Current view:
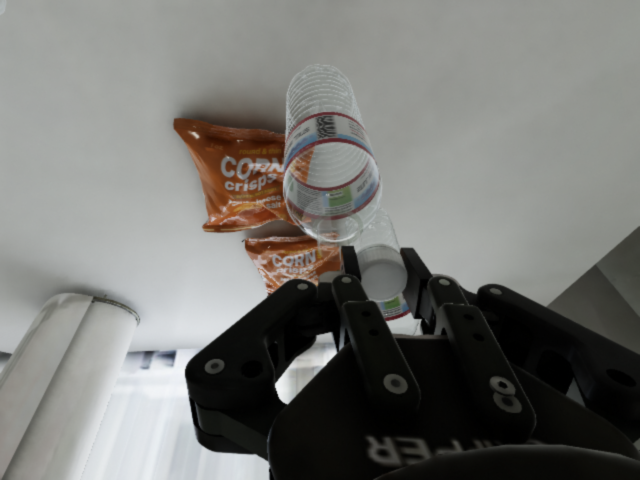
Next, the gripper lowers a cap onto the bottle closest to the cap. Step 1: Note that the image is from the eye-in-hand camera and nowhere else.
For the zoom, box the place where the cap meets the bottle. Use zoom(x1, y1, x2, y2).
zoom(250, 110, 450, 310)
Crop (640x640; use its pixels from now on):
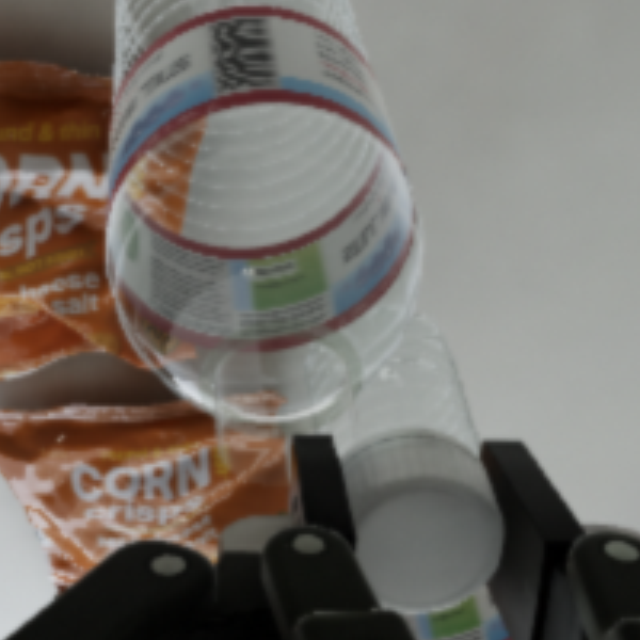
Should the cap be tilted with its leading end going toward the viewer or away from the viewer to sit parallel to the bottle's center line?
Toward
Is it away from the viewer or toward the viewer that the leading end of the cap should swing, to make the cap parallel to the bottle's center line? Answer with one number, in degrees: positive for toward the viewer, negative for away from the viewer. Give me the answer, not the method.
19
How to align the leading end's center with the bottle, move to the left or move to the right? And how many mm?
18 mm left
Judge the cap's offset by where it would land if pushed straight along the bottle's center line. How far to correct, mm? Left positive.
18 mm
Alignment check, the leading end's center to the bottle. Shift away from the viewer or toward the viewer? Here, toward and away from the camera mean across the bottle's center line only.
Toward
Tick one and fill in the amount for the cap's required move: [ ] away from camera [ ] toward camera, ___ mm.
Toward camera, 11 mm
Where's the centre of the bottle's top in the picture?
(281, 385)
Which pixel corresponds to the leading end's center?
(406, 498)
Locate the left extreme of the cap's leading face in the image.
(324, 511)
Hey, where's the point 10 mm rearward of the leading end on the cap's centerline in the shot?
(414, 533)
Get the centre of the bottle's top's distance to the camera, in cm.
17.6 cm
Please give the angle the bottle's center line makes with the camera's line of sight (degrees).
47
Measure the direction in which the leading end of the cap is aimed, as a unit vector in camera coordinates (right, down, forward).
[0.02, -0.50, 0.87]
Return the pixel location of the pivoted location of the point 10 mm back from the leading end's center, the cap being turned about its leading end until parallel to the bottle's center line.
(417, 546)
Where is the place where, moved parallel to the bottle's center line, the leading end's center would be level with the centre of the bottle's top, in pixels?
(384, 406)
